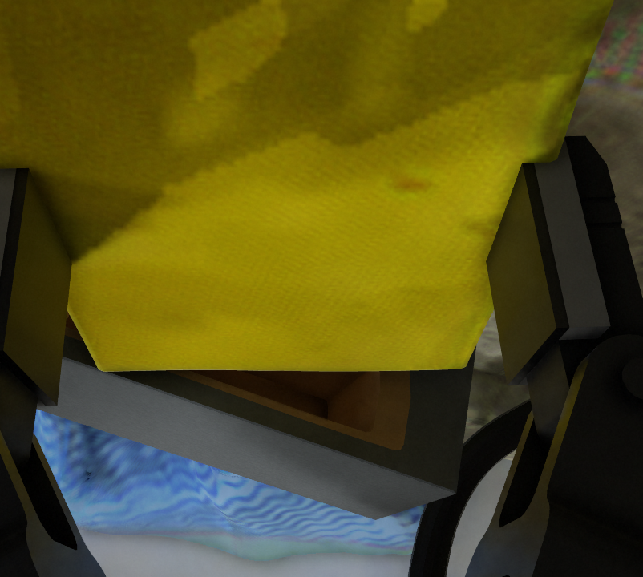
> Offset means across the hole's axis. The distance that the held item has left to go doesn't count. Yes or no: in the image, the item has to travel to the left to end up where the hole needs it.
Yes

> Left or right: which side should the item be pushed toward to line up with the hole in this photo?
left

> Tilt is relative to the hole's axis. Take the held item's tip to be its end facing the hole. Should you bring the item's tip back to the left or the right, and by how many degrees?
The left, 18°

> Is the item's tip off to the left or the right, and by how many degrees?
The right, 18°

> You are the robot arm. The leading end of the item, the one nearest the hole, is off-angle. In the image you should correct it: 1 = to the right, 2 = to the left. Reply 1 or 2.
2

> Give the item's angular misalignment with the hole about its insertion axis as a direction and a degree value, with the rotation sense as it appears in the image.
anticlockwise 14 deg

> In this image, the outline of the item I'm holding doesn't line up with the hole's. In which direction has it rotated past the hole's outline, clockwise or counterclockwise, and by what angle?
Counterclockwise, 14°.

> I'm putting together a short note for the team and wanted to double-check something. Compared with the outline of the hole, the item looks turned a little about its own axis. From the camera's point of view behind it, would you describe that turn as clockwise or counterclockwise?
Counterclockwise

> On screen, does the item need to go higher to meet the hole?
Yes

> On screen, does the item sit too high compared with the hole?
No

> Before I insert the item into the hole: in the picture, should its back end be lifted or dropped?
Dropped

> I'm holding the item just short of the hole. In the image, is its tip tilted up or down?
Down

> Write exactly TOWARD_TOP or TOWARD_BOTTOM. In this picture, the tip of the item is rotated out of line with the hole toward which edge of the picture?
TOWARD_BOTTOM
